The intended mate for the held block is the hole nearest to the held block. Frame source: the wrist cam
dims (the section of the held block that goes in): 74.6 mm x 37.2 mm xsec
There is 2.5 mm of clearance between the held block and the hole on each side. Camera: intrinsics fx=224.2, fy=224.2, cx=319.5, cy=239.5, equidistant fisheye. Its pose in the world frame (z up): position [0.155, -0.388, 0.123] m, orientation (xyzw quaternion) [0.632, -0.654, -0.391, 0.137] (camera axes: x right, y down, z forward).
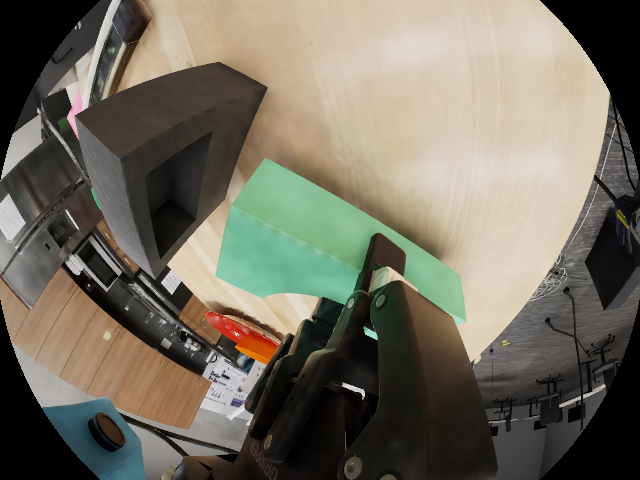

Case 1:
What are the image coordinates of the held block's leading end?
[233, 224]
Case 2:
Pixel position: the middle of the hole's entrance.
[178, 204]
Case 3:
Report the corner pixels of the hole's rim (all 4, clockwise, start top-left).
[144, 175], [213, 130], [196, 218], [160, 260]
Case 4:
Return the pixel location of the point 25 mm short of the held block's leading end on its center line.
[273, 244]
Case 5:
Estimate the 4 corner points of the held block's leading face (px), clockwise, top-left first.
[265, 157], [235, 234], [214, 276], [230, 206]
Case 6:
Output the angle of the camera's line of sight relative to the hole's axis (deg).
67 degrees
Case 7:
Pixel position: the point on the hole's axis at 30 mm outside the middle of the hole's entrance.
[219, 234]
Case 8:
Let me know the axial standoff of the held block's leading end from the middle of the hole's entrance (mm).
33 mm
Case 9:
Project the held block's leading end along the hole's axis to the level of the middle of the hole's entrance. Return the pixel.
[189, 193]
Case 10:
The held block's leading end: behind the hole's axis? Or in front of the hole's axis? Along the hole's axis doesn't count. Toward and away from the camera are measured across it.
Behind
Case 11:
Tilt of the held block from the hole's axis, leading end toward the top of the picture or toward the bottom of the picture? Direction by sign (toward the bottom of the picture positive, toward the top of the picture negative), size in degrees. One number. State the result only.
8
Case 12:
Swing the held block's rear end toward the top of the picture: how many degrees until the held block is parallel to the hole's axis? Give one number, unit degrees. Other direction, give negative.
-8
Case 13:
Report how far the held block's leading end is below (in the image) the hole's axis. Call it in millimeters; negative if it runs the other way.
-9
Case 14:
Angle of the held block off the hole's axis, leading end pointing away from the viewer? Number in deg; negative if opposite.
-2
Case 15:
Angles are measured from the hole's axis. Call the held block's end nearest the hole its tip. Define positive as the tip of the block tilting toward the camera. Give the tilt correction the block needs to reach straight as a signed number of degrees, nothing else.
-2
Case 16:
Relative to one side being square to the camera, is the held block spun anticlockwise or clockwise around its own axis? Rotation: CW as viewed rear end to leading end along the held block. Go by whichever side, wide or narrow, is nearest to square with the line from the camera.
Clockwise
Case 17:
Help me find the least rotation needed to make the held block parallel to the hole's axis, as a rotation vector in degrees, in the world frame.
[-6, 5, -2]
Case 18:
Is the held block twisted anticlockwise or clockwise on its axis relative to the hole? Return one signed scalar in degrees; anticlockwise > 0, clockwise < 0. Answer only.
-1
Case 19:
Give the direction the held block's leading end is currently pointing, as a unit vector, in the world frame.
[0.63, 0.76, 0.14]
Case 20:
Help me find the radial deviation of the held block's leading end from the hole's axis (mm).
10 mm
